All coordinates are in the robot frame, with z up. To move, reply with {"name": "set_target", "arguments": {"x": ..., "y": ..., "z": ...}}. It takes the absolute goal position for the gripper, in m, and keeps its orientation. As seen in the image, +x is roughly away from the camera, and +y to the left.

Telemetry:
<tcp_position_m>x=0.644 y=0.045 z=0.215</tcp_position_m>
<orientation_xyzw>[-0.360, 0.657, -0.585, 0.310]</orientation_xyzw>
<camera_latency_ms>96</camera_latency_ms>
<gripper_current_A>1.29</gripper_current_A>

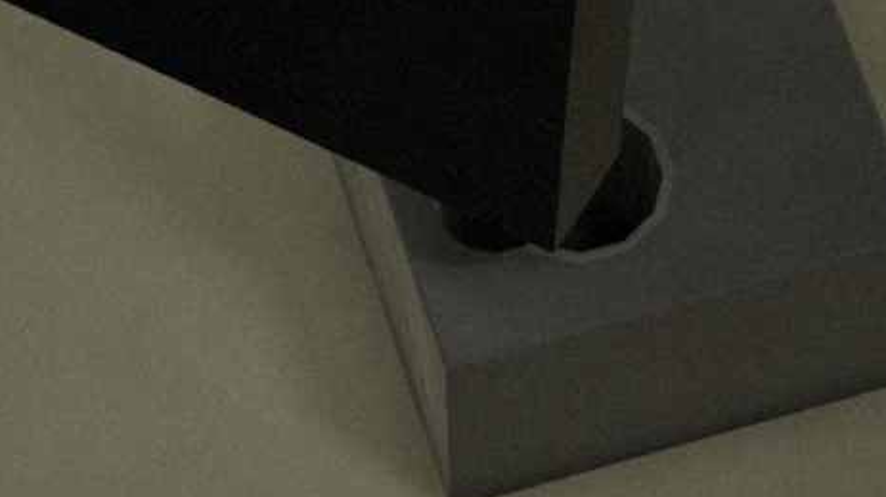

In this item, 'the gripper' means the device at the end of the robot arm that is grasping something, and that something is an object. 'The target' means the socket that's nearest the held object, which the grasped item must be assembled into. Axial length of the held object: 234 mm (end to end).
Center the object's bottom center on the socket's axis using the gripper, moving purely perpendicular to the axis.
{"name": "set_target", "arguments": {"x": 0.649, "y": 0.038, "z": 0.215}}

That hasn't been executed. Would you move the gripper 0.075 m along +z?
{"name": "set_target", "arguments": {"x": 0.644, "y": 0.045, "z": 0.290}}
